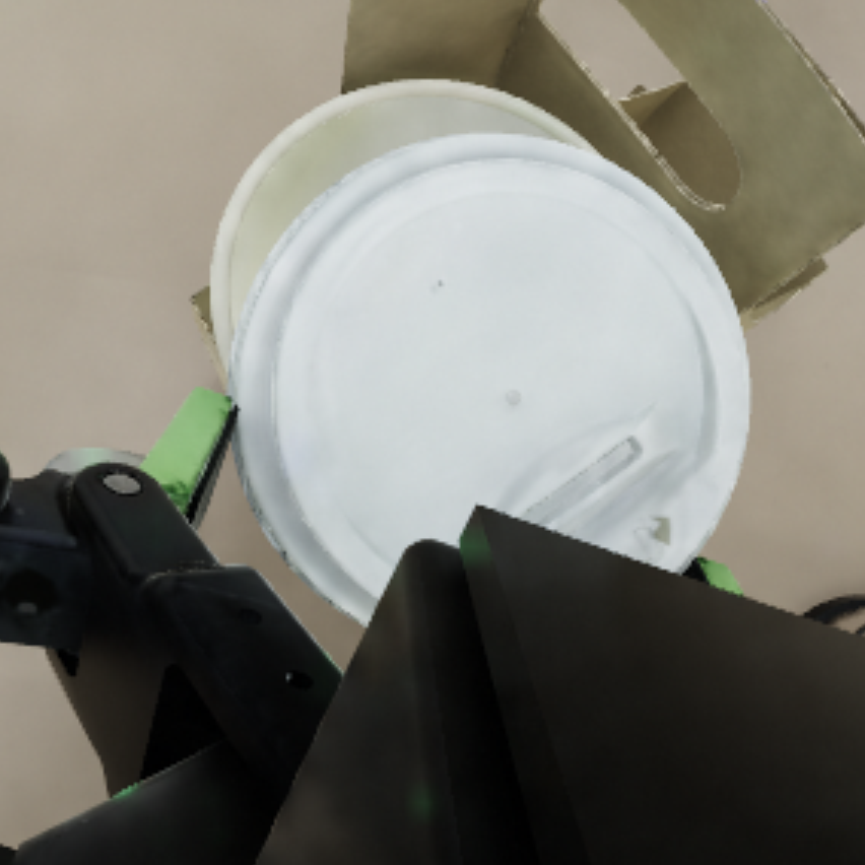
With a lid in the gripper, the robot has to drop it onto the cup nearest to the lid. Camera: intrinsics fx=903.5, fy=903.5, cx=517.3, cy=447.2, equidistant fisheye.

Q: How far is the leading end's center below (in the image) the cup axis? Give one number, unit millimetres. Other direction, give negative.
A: 23.9
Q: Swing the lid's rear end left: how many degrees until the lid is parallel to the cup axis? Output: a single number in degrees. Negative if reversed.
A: -0.3
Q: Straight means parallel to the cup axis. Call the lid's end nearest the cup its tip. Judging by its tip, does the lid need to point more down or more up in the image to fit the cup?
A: down
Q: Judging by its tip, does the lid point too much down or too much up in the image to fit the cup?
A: up
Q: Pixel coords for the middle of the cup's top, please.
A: (450, 280)
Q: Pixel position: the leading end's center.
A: (499, 396)
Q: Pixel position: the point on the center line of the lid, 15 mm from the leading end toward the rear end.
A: (519, 397)
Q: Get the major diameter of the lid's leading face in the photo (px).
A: 522 px
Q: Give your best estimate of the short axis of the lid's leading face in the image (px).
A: 511 px
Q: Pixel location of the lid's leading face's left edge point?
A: (227, 384)
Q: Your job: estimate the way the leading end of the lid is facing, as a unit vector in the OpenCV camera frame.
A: [-0.23, -0.06, 0.97]
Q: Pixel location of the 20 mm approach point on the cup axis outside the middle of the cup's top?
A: (470, 242)
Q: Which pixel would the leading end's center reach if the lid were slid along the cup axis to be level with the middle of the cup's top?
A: (487, 407)
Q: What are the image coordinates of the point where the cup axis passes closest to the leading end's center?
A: (459, 262)
